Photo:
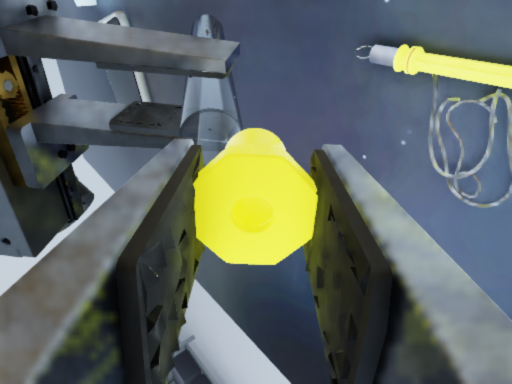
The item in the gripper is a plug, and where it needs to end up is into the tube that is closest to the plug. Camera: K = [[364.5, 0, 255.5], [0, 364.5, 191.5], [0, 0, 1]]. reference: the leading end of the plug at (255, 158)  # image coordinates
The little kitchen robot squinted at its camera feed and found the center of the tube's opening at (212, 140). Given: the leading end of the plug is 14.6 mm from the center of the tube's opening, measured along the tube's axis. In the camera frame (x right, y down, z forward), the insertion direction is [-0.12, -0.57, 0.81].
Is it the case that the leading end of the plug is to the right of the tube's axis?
yes
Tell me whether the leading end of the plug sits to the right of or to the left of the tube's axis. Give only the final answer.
right
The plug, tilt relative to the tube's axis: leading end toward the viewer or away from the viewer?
away
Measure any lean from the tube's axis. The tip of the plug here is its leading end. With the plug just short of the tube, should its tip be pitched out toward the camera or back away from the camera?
Out toward the camera
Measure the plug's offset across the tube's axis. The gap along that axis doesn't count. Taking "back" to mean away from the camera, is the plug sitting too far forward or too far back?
too far forward
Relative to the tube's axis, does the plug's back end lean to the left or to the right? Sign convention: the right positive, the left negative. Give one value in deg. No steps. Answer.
-7
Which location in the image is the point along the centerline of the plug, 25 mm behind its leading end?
(253, 205)
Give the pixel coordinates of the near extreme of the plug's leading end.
(252, 127)
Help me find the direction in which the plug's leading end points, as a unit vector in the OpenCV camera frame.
[0.01, -0.45, 0.89]
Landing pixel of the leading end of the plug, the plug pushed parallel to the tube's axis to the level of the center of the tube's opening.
(249, 132)
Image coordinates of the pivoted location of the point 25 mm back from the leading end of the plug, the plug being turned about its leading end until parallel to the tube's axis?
(269, 221)
